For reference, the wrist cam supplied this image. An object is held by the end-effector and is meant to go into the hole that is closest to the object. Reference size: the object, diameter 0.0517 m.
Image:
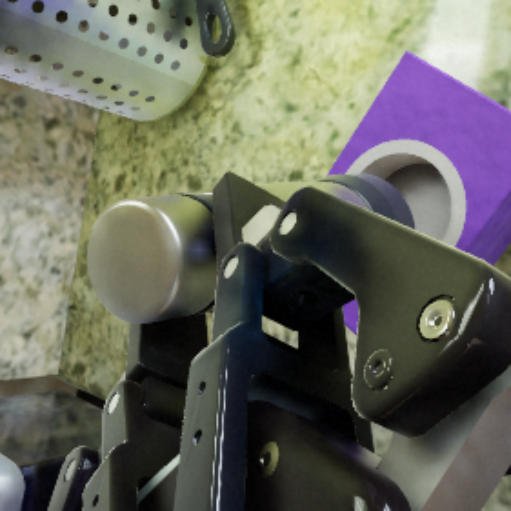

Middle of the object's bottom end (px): [358, 233]
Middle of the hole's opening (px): [395, 210]
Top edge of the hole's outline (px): [409, 153]
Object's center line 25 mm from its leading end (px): [334, 236]
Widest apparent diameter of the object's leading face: 119 px
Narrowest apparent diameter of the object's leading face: 110 px
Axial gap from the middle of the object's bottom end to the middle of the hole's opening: 34 mm
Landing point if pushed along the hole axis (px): [392, 240]
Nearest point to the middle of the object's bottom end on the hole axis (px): [361, 201]
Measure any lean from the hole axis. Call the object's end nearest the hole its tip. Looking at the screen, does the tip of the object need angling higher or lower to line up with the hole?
Lower
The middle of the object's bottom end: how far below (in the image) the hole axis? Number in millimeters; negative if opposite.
14
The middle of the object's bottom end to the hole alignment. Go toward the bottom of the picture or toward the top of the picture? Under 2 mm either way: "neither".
Up
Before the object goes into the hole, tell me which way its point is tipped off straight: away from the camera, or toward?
Away
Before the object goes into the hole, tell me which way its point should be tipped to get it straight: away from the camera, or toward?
Toward
